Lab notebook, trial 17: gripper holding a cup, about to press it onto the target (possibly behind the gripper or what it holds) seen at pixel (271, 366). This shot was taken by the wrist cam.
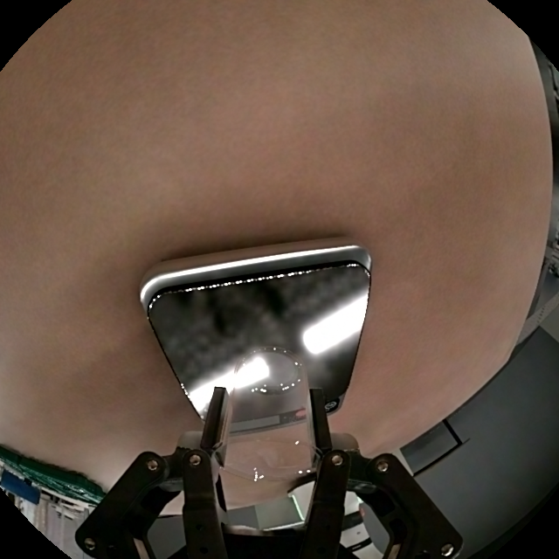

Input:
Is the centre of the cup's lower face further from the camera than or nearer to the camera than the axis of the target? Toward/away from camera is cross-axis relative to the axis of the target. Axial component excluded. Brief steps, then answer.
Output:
Leading end at (270, 370), target at (271, 366)
Gap along the axis ≈ 15.8 mm
Pushed straight on, it lands at (266, 352)
Its miss has a component of 15.2 px nearer to the camera
Scale that way ≈ 0.95 px/mm
Offset = 15.2 / 0.95 = 16.0 mm
Answer: Nearer
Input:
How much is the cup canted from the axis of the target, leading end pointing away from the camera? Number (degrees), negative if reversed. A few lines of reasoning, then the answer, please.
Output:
If it were straight, the cup would be seen about 51° from end-on
It's seen about 45° from end-on
Its back end leans 51 - 45 = 6° nearer to the camera, so its leading end points further from the camera
Answer: 6
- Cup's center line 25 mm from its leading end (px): (269, 401)
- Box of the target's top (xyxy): [137, 259, 375, 426]
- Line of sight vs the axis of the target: 50°
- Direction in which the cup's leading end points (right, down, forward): [0.01, -0.40, 0.92]
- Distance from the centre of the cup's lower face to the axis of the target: 16.1 mm
